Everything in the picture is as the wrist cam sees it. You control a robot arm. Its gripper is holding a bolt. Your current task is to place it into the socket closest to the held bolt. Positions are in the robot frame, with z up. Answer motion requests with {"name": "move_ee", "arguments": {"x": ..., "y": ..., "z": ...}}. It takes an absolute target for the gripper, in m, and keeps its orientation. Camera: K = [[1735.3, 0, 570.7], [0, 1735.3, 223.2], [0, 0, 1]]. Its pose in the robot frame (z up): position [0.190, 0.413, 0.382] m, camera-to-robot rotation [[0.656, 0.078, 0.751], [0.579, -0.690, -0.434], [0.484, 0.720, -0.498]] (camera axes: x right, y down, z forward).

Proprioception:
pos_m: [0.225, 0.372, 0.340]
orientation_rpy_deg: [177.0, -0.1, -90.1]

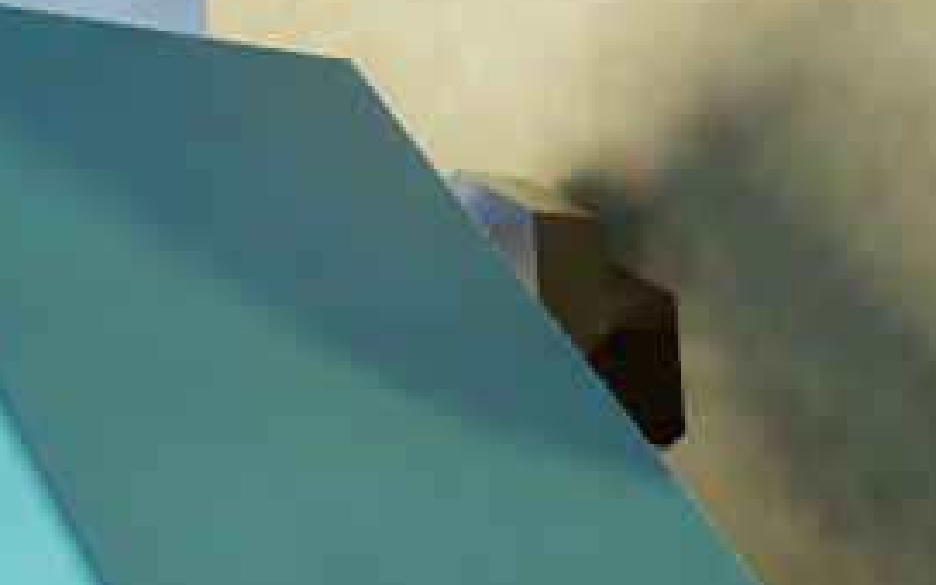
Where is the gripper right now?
[0.225, 0.372, 0.340]
